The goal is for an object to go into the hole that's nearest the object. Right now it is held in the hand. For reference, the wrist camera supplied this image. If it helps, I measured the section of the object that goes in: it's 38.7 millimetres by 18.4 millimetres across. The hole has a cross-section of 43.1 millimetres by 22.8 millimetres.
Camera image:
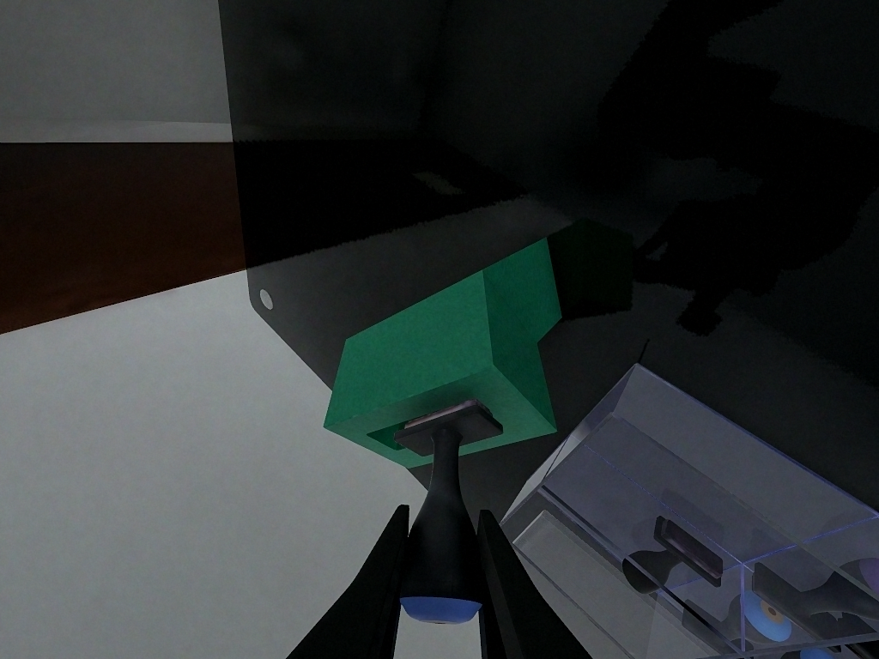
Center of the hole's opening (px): (416, 432)
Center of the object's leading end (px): (447, 416)
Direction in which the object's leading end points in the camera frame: [0.05, -0.71, 0.70]
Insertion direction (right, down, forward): [0.02, -0.74, 0.67]
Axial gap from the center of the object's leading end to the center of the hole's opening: 6 mm
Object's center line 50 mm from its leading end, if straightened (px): (447, 575)
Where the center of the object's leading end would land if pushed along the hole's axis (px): (447, 403)
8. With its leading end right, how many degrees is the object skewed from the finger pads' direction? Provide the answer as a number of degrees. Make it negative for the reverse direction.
0.1
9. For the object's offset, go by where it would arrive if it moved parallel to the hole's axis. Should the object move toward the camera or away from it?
away
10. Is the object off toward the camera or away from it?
toward
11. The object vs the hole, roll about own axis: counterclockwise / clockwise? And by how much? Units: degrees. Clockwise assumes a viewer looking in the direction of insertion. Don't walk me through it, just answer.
Counterclockwise, 2.7°
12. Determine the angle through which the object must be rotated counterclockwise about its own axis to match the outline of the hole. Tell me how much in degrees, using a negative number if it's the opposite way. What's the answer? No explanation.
-2.7
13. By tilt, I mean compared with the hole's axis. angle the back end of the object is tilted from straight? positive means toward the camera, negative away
+2.3°
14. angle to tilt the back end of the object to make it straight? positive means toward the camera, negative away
-2.3°
